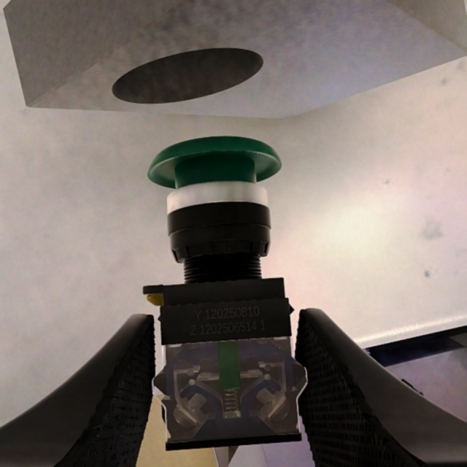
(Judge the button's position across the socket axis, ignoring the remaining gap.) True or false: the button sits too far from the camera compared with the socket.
True
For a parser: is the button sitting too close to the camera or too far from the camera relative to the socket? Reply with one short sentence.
It is too far from the camera.
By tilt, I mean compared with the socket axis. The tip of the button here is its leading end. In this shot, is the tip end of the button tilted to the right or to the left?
It's tilted to the right.
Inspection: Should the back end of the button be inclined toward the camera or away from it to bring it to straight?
The back end should be inclined 12° away from the camera.
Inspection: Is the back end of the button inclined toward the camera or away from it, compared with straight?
The back end is inclined 12° toward the camera.
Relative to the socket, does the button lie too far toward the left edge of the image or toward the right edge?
It lies too far toward the right edge.
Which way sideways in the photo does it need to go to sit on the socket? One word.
left
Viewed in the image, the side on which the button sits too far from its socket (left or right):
Right
